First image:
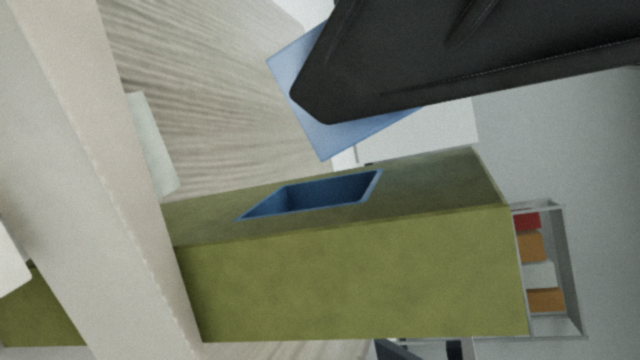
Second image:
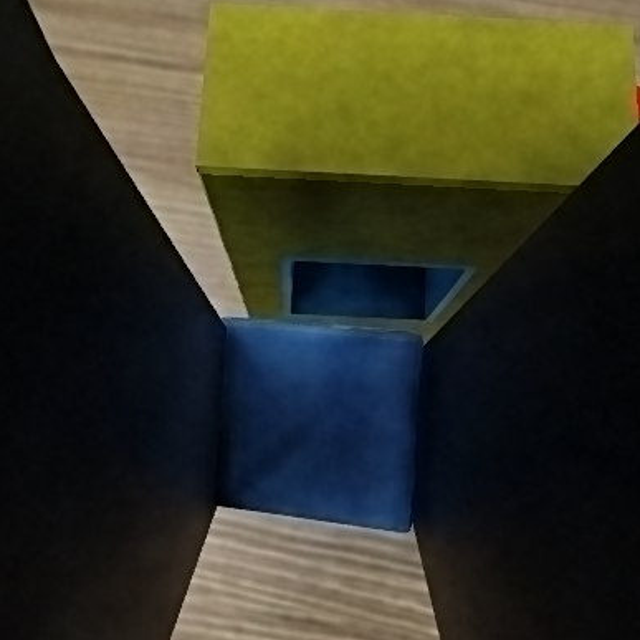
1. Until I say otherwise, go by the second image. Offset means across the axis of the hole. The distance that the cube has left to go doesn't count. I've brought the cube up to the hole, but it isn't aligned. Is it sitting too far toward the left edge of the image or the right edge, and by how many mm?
The left edge, 6.5 mm

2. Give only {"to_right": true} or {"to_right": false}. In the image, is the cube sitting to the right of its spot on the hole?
{"to_right": false}

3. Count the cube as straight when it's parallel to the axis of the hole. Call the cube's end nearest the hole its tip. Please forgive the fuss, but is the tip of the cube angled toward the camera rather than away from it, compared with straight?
Yes

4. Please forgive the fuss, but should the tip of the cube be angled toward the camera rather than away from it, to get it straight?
No

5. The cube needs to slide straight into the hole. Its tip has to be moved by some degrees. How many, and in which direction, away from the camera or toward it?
16 degrees, away from the camera.

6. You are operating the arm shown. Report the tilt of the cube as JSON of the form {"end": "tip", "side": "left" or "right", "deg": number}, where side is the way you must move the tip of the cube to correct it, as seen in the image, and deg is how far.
{"end": "tip", "side": "left", "deg": 2}

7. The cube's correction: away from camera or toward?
Away from the camera.

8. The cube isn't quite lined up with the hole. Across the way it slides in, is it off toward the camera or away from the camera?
toward
